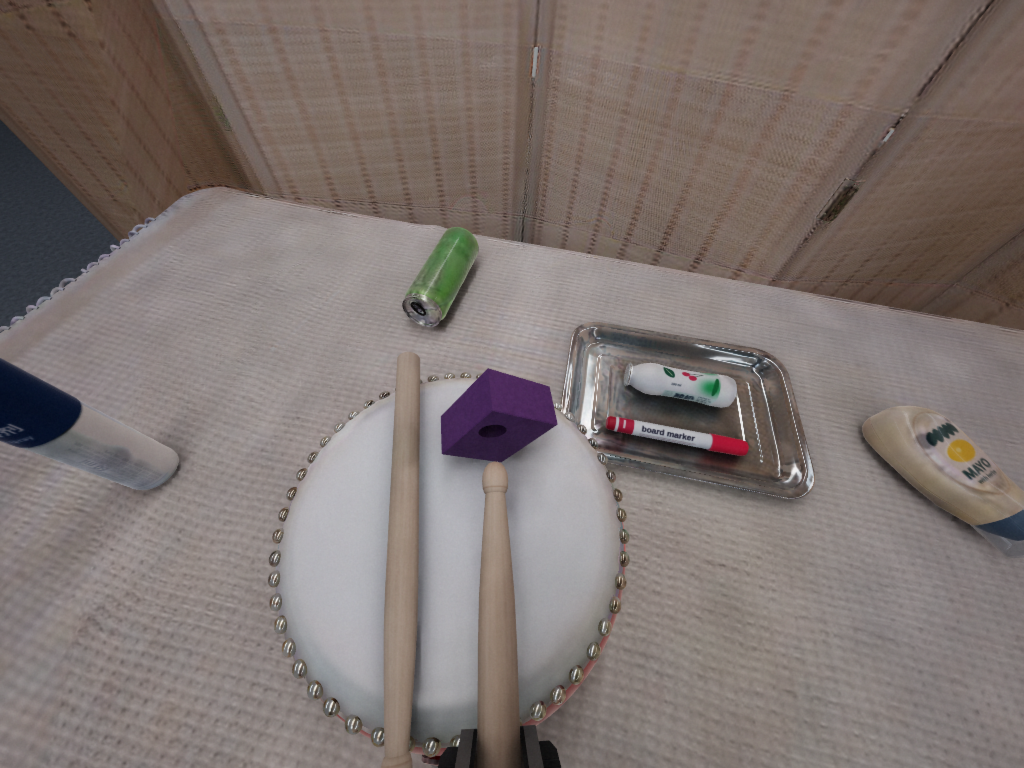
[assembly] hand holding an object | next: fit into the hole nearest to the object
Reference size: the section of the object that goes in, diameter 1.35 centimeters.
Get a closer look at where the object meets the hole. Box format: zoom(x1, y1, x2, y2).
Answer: zoom(380, 380, 560, 560)
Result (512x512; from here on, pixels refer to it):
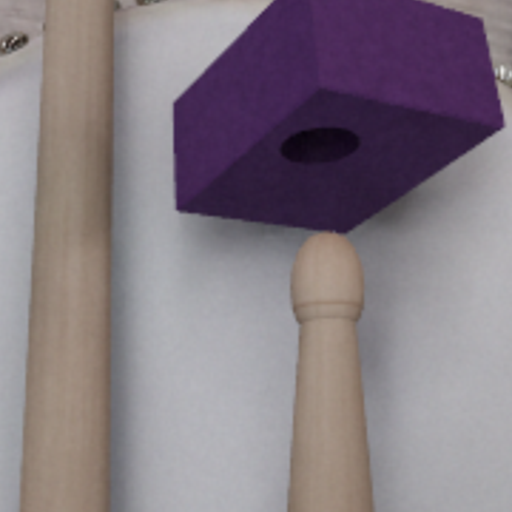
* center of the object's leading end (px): (326, 232)
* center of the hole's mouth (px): (320, 146)
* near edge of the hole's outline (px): (318, 127)
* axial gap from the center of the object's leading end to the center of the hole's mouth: 16.7 mm
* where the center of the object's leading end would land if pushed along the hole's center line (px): (318, 152)
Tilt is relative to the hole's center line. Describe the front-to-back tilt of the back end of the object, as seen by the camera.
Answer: Leaning away from the camera
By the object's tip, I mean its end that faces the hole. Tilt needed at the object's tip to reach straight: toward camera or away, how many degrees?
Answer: Away, 6°
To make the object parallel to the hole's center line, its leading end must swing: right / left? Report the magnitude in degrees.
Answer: 5° left
